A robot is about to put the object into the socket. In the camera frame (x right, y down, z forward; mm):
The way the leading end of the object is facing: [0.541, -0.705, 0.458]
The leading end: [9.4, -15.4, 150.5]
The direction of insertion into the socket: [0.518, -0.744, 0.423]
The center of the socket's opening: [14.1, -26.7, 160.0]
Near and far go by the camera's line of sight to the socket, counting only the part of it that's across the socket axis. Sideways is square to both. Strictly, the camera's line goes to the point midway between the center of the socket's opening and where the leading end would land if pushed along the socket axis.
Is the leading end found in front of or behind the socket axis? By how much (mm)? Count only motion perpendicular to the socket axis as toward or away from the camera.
3.6 mm in front
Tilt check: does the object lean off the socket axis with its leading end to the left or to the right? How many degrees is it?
2 degrees right
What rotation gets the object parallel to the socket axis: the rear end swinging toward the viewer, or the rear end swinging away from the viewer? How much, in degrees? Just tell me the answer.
2 degrees away
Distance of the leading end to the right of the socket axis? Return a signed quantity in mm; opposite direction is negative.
2.5
